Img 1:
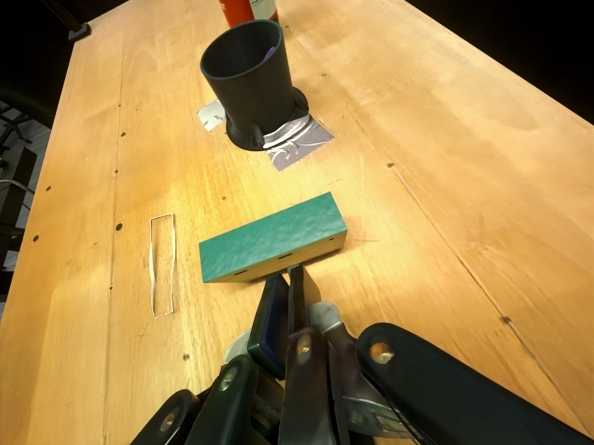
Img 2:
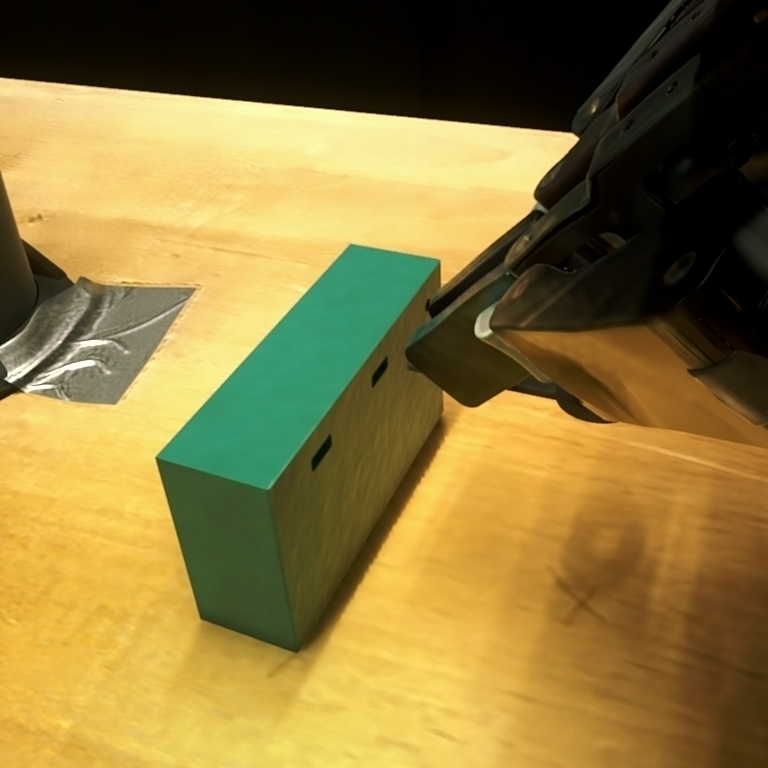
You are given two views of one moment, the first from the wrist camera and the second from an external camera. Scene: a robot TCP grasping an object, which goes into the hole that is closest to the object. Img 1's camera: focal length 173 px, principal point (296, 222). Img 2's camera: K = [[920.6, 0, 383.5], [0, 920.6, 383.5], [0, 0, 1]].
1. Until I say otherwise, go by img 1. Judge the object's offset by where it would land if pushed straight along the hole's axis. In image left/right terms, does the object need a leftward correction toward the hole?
Yes
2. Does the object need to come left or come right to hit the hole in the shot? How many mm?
Left, 3.0 mm
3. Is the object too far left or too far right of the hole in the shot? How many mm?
Right, 3.0 mm
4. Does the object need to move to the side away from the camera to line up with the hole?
Yes
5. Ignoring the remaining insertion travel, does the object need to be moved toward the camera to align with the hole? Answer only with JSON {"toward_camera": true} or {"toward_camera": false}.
{"toward_camera": false}
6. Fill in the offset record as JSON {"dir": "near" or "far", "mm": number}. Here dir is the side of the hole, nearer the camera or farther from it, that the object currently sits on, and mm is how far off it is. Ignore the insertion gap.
{"dir": "near", "mm": 3.7}
